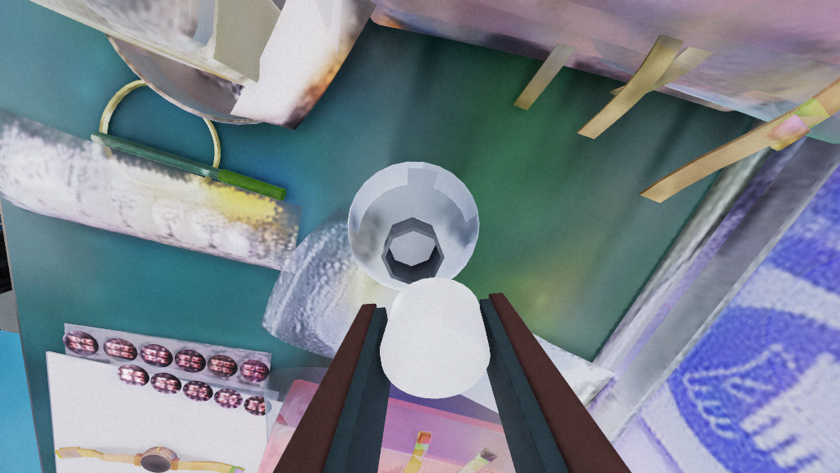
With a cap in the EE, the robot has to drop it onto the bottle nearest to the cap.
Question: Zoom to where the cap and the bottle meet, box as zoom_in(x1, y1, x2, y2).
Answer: zoom_in(310, 170, 530, 390)
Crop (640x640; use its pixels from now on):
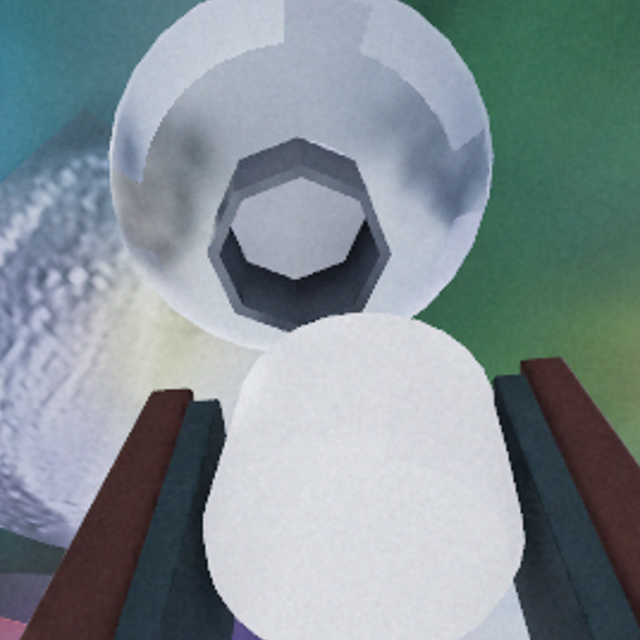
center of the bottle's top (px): (301, 253)
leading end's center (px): (365, 420)
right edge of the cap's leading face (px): (495, 409)
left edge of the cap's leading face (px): (237, 432)
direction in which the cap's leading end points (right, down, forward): [0.02, -0.41, 0.91]
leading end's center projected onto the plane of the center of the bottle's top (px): (348, 334)
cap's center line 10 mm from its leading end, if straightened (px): (377, 485)
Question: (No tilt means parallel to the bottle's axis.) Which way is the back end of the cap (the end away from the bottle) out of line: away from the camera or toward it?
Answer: Away from the camera
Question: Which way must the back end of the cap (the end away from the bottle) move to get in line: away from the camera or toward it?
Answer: Toward it
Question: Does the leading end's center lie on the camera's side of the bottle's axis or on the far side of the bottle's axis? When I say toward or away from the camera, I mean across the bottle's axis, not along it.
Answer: far side
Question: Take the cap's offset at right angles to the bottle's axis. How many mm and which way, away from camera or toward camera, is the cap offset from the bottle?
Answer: 12.6 mm away from the camera.
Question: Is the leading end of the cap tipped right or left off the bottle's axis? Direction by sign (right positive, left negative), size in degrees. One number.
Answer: 5
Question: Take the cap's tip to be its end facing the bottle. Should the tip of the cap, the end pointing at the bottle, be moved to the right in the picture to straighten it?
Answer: No
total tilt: 7°
